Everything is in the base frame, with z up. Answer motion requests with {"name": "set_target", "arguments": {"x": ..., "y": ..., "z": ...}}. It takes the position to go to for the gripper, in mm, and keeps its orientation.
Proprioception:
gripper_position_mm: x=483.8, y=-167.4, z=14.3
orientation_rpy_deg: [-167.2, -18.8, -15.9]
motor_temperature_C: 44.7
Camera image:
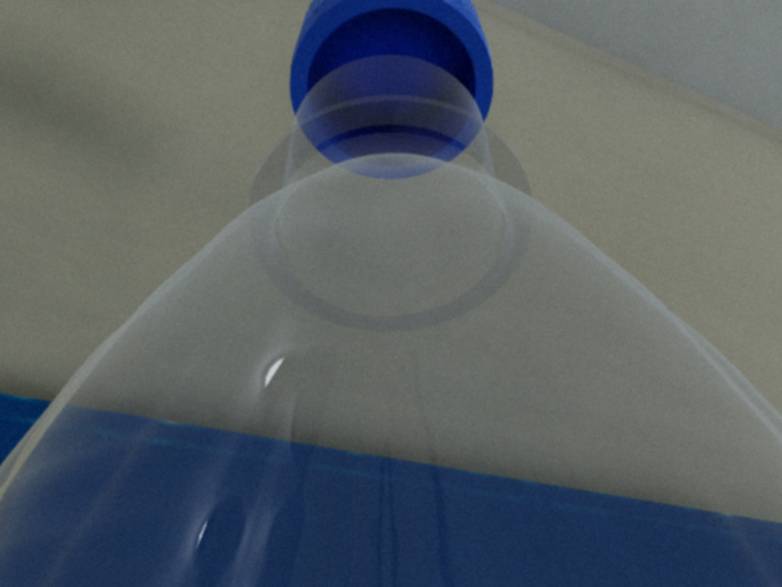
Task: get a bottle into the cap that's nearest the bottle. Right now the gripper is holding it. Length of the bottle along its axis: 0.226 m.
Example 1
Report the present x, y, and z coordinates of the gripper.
x=483.8, y=-167.4, z=14.3
